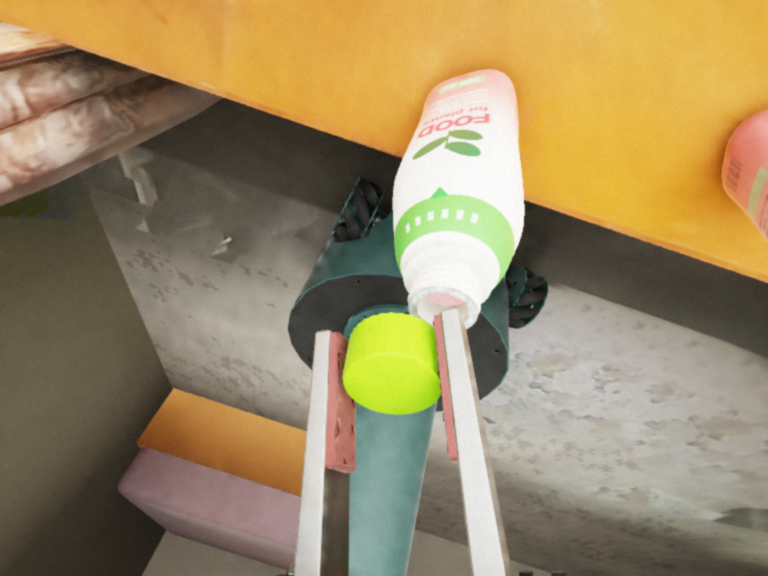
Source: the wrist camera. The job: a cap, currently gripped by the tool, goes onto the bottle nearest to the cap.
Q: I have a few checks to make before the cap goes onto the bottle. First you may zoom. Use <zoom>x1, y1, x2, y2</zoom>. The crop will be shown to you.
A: <zoom>270, 240, 480, 450</zoom>
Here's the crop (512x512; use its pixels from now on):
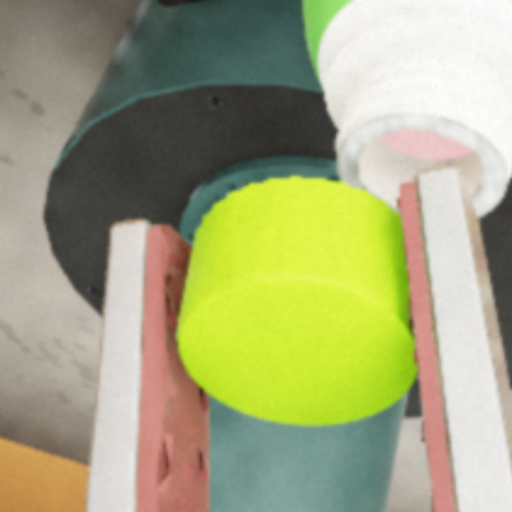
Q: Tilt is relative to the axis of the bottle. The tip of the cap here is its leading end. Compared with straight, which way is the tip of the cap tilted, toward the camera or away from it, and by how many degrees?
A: Away from the camera, 7°
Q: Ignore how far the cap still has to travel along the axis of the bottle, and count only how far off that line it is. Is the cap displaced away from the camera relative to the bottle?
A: Yes
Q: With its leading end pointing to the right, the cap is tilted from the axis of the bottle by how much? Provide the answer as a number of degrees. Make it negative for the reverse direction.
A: -7
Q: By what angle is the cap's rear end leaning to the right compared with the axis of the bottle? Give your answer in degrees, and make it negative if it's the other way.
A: 7
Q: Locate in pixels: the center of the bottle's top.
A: (420, 173)
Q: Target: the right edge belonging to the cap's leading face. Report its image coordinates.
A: (421, 275)
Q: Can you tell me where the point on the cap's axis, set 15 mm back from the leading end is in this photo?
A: (298, 351)
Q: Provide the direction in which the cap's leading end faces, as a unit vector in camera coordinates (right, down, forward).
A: [0.10, -0.63, 0.77]
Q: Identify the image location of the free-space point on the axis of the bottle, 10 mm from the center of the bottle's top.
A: (412, 227)
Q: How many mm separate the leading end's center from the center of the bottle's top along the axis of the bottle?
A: 18 mm
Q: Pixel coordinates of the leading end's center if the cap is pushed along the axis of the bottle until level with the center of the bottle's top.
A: (330, 164)
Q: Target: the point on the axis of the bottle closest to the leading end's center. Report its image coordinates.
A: (405, 273)
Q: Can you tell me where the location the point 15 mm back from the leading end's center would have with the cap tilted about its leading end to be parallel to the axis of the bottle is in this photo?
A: (283, 357)
